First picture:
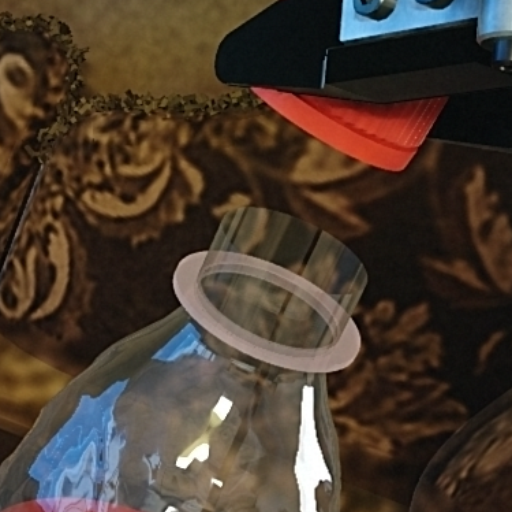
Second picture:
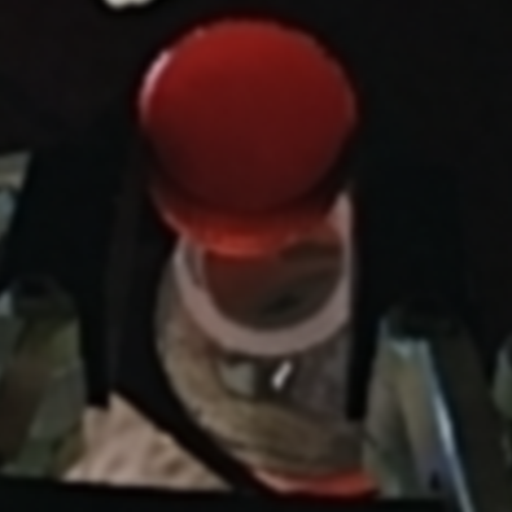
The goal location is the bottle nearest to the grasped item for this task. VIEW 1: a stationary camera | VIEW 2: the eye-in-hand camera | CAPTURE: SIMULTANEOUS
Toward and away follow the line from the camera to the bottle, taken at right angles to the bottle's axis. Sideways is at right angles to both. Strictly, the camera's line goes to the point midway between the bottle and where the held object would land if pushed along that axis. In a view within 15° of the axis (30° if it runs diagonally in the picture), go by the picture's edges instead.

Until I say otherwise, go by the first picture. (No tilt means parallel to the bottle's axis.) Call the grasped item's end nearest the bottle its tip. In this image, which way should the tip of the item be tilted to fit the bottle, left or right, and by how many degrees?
Right, 7 degrees
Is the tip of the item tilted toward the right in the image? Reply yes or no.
no
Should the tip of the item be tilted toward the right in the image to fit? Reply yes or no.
yes
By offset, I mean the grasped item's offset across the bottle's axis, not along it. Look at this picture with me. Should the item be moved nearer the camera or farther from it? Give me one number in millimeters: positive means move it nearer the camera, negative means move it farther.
+5.6 mm
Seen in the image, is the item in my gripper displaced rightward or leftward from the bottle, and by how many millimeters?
Leftward, 4.7 mm
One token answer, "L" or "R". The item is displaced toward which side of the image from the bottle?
L
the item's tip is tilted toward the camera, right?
yes
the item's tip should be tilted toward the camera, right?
no
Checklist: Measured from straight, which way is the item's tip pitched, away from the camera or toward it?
The tip is pitched 8° toward the camera.
